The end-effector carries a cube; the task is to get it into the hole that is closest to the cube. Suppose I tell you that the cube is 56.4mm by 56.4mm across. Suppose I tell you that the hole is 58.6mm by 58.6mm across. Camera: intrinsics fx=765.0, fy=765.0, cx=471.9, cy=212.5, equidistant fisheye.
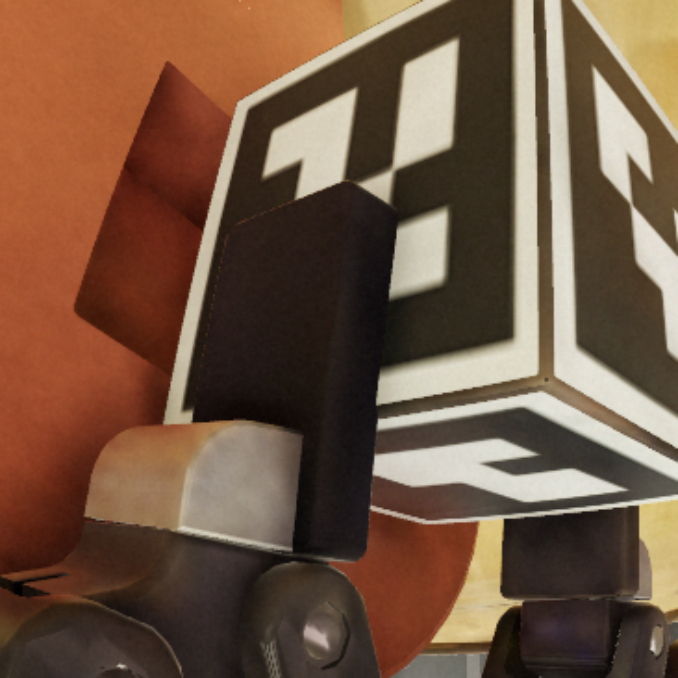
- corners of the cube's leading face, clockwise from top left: [235, 99], [442, 248], [426, 525], [155, 445]
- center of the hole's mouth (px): [255, 266]
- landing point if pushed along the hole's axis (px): [294, 343]
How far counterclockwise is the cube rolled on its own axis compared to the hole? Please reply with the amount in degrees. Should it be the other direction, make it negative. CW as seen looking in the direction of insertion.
+8
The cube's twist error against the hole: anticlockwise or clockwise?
The twist error is anticlockwise.
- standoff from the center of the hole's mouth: 8.2 mm
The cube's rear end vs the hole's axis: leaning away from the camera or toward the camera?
toward
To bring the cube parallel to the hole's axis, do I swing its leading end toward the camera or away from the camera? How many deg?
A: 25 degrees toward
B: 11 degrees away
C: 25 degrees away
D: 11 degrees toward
D
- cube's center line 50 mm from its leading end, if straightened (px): [603, 185]
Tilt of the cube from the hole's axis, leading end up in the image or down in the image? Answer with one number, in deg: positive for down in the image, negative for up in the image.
-8
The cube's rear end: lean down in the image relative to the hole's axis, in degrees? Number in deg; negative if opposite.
+8
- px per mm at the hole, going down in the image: 5.9
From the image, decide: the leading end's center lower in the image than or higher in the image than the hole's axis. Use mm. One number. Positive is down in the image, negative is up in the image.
+14.7
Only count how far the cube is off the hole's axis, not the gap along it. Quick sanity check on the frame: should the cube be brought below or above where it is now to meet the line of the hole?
Above
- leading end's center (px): [330, 325]
